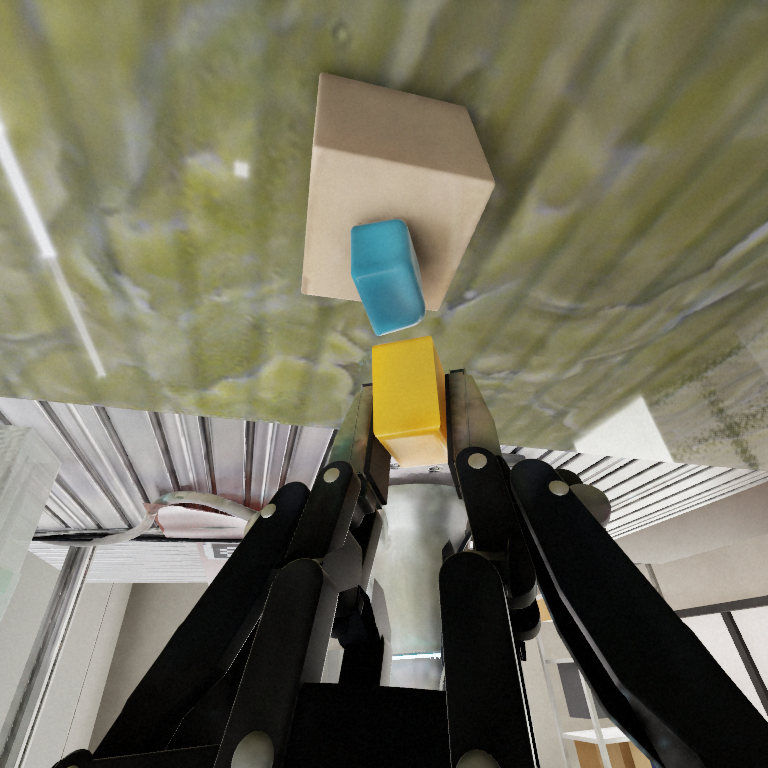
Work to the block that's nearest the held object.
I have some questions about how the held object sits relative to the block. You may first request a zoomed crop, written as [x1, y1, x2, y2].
[240, 220, 510, 490]
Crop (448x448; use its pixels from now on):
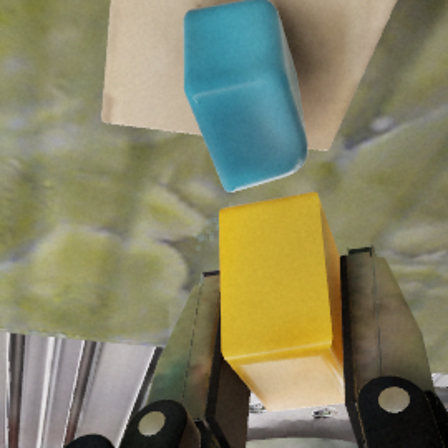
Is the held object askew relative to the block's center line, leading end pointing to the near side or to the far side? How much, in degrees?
Near side, 7 degrees
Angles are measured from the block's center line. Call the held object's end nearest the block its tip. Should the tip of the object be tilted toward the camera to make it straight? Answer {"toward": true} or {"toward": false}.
{"toward": false}
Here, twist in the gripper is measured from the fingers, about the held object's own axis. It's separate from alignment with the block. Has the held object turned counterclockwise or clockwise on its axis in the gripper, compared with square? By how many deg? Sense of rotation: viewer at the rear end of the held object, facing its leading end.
0 degrees
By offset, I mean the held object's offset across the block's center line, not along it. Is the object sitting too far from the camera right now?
Yes
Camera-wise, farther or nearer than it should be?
Farther
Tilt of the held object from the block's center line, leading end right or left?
Right
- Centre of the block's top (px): [252, 142]
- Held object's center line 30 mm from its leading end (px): [294, 378]
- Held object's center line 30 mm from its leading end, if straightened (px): [300, 369]
